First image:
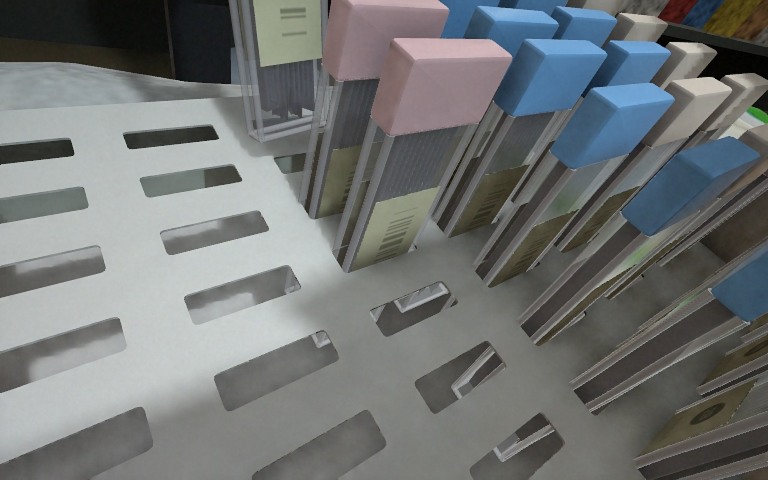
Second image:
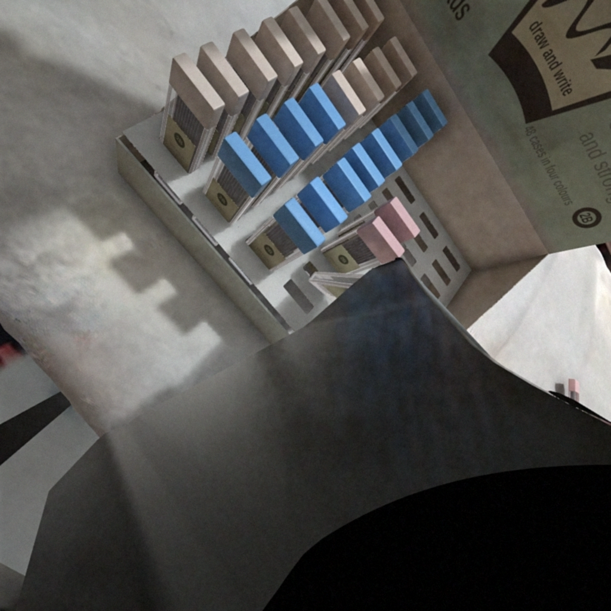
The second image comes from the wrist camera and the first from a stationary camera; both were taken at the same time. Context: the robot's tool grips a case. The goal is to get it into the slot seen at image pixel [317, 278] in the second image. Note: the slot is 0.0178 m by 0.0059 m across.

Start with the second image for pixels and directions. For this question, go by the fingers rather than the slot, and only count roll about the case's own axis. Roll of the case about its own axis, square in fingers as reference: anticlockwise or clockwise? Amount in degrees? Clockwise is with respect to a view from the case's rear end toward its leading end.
8.3° anticlockwise

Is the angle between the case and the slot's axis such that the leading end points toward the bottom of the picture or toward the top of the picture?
up

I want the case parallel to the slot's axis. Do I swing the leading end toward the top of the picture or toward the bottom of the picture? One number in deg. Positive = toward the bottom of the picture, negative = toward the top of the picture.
9.4

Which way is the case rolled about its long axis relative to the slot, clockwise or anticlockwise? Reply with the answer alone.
anticlockwise

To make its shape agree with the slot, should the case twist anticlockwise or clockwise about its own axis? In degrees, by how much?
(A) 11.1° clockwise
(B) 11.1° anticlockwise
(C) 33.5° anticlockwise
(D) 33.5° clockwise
A

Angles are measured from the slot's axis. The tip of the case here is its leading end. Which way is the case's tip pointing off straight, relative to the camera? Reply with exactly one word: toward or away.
away

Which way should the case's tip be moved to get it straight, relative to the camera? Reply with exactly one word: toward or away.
toward

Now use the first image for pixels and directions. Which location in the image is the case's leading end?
[290, 130]

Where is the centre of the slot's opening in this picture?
[313, 160]

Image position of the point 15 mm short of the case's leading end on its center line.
[285, 56]

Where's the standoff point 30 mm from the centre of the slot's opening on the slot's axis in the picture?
[338, 26]

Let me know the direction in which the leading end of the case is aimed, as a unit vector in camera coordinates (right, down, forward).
[-0.06, 0.80, 0.59]

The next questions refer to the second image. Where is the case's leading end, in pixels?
[325, 288]

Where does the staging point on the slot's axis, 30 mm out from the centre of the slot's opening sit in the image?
[354, 263]

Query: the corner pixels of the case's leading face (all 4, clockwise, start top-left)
[314, 271], [342, 295], [335, 304], [307, 280]

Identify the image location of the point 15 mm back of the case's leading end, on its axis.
[337, 290]

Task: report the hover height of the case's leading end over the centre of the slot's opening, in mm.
6.1

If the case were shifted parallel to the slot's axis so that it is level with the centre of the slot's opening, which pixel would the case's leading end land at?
[318, 290]

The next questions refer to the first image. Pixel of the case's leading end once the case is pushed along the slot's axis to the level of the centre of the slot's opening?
[288, 152]
